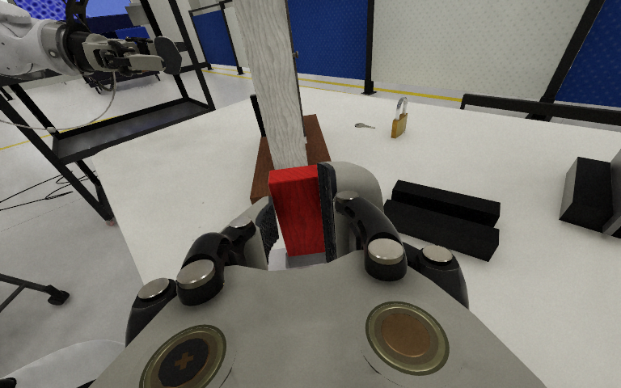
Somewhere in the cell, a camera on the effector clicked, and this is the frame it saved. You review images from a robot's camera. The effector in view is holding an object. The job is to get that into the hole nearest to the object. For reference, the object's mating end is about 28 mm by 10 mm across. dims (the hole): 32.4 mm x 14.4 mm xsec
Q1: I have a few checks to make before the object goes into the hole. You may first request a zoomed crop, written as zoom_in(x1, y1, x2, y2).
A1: zoom_in(230, 160, 380, 310)
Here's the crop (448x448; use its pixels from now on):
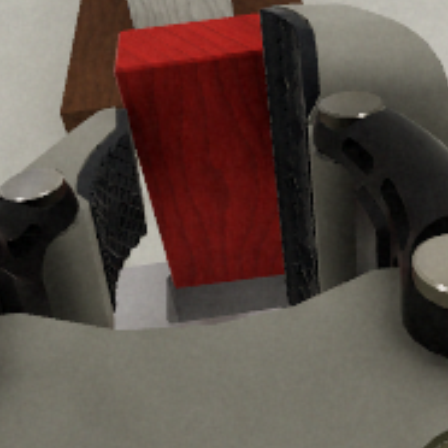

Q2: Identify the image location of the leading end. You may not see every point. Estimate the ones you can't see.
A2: [231, 274]

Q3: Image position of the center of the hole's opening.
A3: [232, 289]

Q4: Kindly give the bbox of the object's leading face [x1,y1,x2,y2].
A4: [174, 259, 289, 291]

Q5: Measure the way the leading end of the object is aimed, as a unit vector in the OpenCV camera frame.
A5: [0.11, 0.80, 0.60]

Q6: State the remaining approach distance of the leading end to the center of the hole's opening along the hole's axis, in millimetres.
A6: 2.0 mm

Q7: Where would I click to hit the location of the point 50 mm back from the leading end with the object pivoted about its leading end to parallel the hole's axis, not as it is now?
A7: [200, 119]

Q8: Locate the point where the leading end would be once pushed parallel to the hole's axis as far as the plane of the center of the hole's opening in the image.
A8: [232, 279]

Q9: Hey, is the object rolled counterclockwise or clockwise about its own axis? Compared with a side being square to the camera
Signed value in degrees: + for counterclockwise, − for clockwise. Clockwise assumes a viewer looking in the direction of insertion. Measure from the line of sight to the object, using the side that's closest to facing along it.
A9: -4

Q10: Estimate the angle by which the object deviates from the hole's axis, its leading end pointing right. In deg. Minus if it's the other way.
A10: -1

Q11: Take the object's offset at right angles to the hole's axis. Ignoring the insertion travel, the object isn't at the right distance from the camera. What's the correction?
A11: Bring it closer to the camera.

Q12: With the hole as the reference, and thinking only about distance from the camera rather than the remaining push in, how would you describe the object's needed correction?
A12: Closer to the camera

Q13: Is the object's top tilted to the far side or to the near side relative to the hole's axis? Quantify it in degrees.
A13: Far side, 1°

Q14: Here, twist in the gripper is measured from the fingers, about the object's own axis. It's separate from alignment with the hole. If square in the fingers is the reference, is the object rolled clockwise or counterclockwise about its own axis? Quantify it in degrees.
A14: Clockwise, 1°

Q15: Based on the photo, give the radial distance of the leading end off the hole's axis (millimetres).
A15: 2.8 mm
